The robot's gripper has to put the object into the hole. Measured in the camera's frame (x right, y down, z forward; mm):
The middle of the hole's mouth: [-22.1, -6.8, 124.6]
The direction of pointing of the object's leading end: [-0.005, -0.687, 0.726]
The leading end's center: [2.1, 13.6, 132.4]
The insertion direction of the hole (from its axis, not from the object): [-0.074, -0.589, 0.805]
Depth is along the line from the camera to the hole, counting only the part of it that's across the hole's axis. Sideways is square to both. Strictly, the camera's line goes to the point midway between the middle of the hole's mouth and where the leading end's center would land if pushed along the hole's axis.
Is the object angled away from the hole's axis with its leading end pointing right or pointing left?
right
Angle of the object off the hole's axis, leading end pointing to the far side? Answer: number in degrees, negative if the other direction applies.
-7.4
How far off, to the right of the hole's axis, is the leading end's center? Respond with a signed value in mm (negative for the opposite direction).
24.4
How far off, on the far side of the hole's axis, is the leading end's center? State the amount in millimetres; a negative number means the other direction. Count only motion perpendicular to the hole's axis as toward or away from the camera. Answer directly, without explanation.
20.4
